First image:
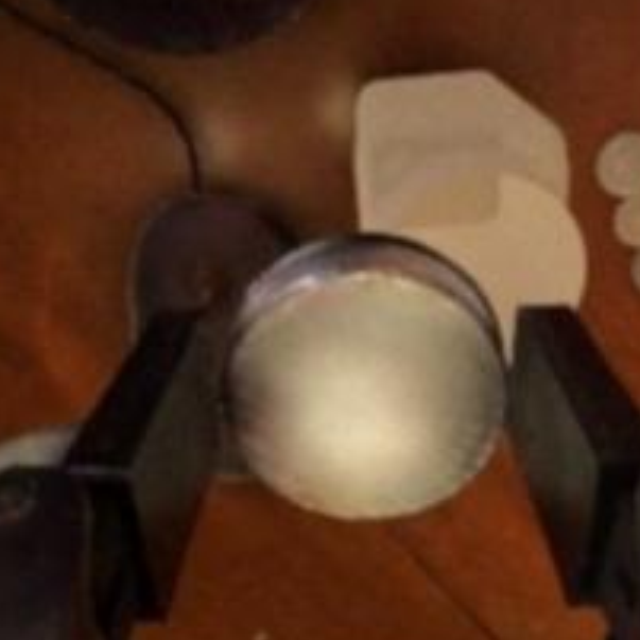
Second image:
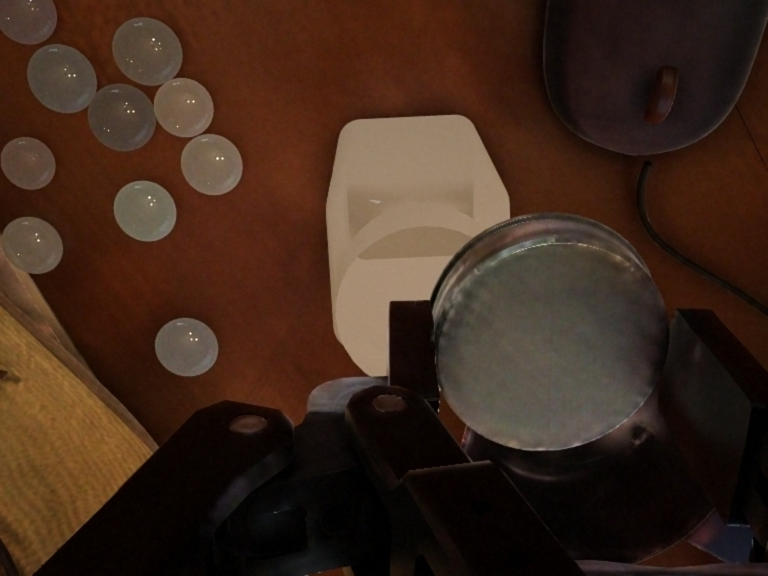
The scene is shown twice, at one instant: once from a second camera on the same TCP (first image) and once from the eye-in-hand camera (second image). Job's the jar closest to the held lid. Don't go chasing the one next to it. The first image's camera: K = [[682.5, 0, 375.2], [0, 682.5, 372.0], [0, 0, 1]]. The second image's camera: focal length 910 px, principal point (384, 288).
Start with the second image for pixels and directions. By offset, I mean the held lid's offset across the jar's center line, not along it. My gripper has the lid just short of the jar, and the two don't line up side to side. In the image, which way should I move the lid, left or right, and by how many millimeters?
Left, 21.4 mm
